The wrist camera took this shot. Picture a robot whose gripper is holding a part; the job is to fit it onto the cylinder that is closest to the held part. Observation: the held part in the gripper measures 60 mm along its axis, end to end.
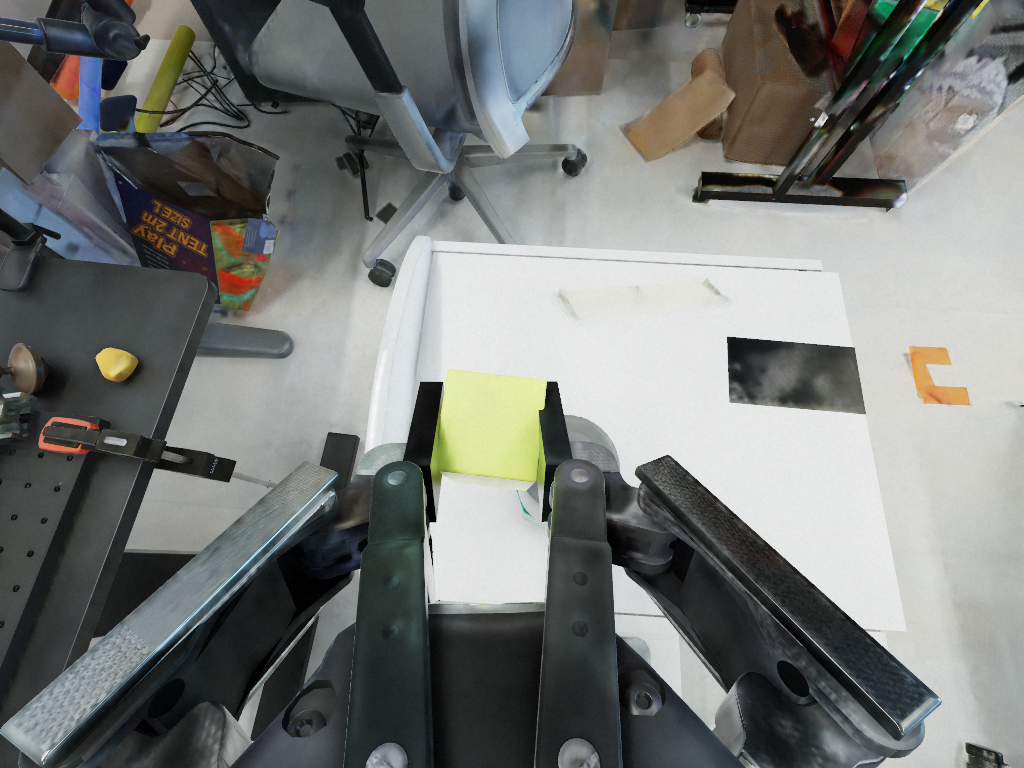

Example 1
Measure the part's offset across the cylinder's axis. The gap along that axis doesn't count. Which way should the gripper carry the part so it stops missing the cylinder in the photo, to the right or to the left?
It should carry it to the right.

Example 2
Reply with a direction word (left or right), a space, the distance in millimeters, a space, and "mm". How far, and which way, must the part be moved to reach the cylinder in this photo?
right 30.7 mm

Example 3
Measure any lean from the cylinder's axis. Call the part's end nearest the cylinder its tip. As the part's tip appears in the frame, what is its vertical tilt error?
Tip tilted up

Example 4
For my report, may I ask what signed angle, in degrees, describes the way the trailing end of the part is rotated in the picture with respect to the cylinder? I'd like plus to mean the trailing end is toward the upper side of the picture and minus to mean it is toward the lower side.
-5°

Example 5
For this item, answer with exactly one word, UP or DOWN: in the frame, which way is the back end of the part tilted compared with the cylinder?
DOWN

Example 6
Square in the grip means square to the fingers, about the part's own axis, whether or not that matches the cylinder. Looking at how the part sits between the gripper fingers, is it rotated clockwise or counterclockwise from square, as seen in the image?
Clockwise

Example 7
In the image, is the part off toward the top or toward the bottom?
Top

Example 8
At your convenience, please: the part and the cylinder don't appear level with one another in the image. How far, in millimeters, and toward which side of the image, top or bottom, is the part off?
Toward the top, 3.6 mm
